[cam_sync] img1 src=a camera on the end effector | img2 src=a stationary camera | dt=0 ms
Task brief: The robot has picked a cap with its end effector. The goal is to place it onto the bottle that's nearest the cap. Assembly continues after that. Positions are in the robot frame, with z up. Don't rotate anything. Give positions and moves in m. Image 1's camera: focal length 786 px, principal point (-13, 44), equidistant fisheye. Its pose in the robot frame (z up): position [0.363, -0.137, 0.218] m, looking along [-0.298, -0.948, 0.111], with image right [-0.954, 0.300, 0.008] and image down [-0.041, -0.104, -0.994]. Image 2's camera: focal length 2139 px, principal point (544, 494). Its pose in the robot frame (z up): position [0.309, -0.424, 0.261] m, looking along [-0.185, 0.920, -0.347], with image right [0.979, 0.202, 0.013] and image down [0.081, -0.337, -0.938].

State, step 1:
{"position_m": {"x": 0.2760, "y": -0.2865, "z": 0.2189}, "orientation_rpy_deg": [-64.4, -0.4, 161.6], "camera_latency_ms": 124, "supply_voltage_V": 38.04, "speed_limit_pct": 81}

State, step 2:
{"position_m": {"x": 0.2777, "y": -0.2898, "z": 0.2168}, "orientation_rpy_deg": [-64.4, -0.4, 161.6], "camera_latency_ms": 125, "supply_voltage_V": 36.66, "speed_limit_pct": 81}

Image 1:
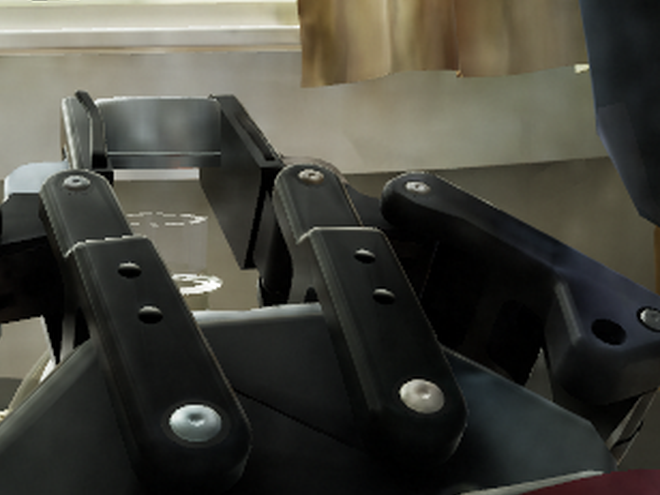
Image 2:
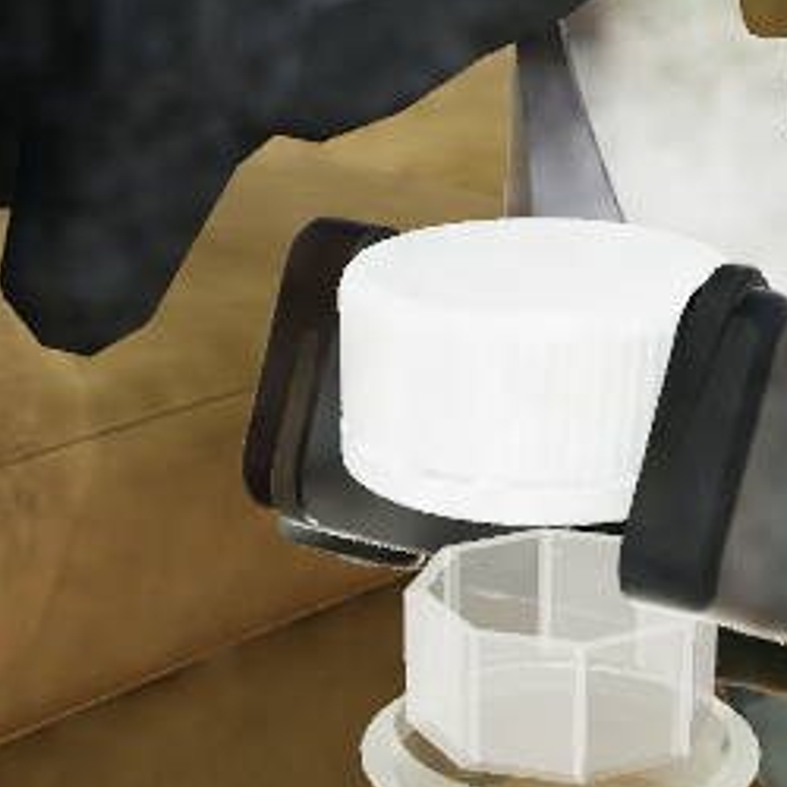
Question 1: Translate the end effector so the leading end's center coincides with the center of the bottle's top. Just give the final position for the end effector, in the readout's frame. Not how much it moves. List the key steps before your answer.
Now at {"x": 0.2777, "y": -0.2898, "z": 0.2168}
Move by {"x": 0.0013, "y": 0.0015, "z": -0.0108}
x: 0.2777 + 0.0013 = 0.2790
y: -0.2898 + 0.0015 = -0.2883
z: 0.2168 - 0.0108 = 0.2060
So: {"x": 0.2790, "y": -0.2883, "z": 0.2060}
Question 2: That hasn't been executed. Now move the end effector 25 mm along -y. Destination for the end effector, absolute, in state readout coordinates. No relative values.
{"x": 0.2777, "y": -0.3148, "z": 0.2168}
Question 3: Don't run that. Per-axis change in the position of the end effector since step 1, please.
{"x": 0.0017, "y": -0.0033, "z": -0.0021}
